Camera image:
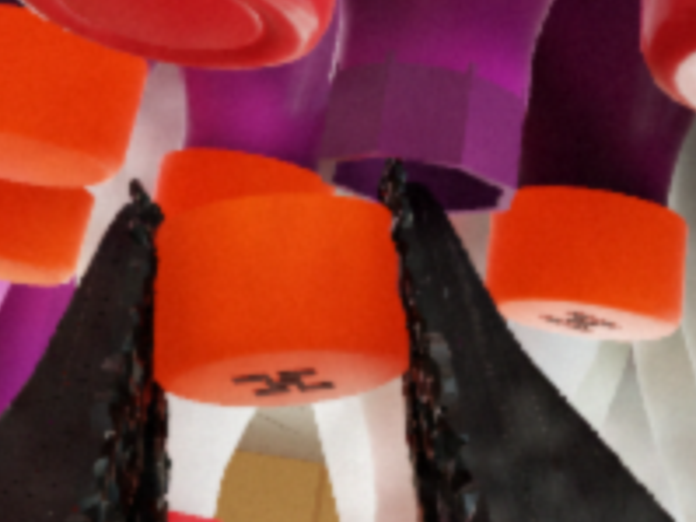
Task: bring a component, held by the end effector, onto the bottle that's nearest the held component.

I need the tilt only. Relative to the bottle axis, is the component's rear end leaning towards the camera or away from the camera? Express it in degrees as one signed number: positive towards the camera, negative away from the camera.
6
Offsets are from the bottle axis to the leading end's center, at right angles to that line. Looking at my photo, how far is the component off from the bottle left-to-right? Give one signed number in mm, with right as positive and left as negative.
-15.2 mm
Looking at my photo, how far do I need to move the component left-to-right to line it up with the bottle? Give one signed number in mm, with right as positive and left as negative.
+15.2 mm
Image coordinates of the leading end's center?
(277, 239)
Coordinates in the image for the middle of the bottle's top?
(415, 185)
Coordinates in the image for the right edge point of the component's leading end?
(405, 232)
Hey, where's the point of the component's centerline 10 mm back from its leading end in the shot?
(281, 326)
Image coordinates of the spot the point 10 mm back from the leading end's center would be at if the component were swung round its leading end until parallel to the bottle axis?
(261, 327)
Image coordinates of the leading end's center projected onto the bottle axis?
(405, 260)
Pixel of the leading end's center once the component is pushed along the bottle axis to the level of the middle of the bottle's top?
(290, 165)
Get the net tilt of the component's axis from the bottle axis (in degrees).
14
